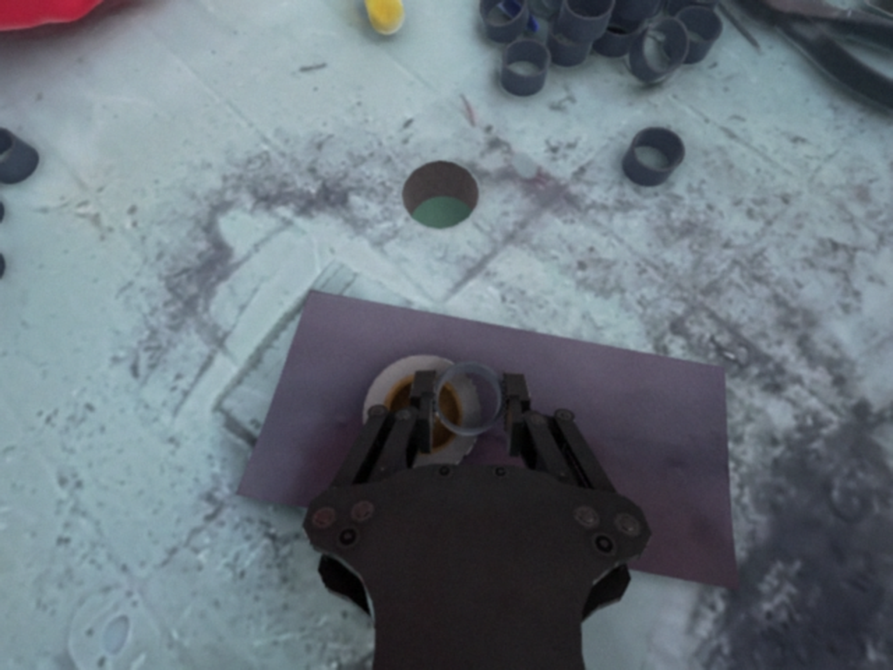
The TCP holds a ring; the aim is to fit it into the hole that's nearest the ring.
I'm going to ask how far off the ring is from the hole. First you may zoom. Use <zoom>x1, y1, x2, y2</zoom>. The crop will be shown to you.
<zoom>310, 250, 600, 540</zoom>
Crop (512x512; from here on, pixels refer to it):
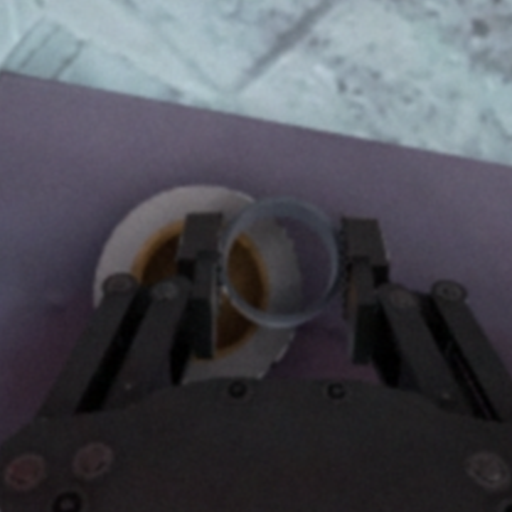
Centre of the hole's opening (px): (198, 287)
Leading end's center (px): (279, 267)
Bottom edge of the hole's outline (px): (197, 355)
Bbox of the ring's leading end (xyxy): [220, 209, 338, 327]
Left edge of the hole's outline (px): (133, 288)
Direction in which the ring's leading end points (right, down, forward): [0.01, 0.31, 0.95]
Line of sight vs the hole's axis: 6 deg
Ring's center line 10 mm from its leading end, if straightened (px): (280, 263)
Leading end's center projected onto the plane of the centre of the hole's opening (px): (278, 268)
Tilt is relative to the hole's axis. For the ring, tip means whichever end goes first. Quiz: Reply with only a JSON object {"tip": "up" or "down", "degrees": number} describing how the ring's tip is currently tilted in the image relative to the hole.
{"tip": "down", "degrees": 4}
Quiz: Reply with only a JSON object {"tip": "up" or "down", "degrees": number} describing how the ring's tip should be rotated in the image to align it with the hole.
{"tip": "up", "degrees": 4}
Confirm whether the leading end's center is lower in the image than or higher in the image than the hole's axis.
Higher
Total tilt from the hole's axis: 4 deg
